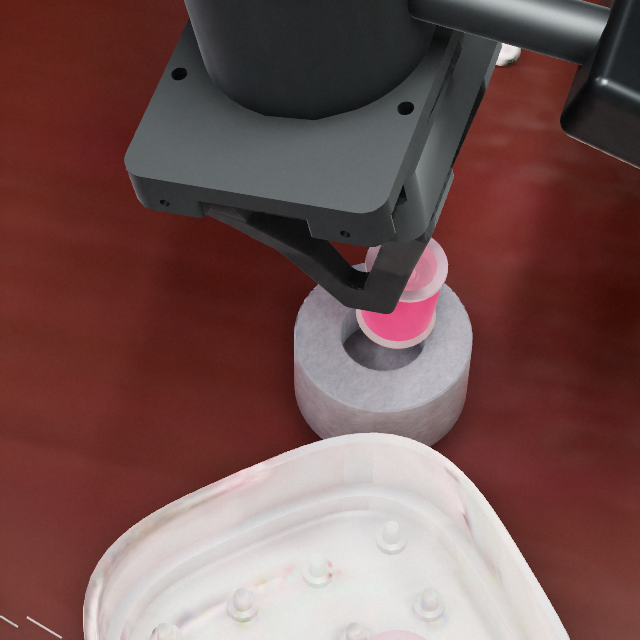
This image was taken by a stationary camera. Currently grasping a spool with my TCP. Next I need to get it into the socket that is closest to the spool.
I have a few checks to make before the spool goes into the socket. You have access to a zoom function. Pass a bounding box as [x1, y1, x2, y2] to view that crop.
[290, 230, 480, 420]
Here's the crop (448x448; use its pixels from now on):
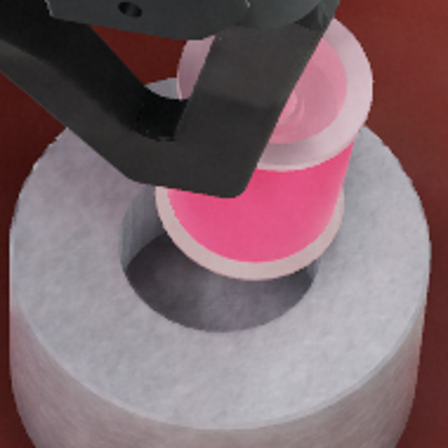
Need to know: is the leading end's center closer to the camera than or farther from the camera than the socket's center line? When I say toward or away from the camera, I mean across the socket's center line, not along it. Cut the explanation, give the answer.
Farther
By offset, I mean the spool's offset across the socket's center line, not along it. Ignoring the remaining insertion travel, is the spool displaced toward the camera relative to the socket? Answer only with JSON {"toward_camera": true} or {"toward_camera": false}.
{"toward_camera": false}
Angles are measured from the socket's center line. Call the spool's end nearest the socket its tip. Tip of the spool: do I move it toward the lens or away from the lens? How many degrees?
Toward the lens, 3°
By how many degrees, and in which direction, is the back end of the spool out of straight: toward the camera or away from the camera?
3°, toward the camera
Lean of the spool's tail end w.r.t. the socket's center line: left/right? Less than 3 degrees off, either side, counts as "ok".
Right
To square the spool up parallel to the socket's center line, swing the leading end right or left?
Right
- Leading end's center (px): (248, 199)
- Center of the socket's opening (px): (219, 245)
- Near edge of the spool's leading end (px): (243, 282)
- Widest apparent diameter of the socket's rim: 203 px
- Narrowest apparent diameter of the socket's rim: 170 px
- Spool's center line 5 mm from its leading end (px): (253, 178)
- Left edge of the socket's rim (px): (118, 239)
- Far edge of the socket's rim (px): (225, 160)
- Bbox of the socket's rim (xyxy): [118, 160, 321, 332]
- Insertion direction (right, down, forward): [-0.01, 0.54, 0.84]
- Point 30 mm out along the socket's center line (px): (227, 106)
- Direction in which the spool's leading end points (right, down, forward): [-0.08, 0.49, 0.87]
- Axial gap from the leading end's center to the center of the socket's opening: 4.3 mm
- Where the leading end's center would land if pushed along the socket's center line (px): (247, 218)
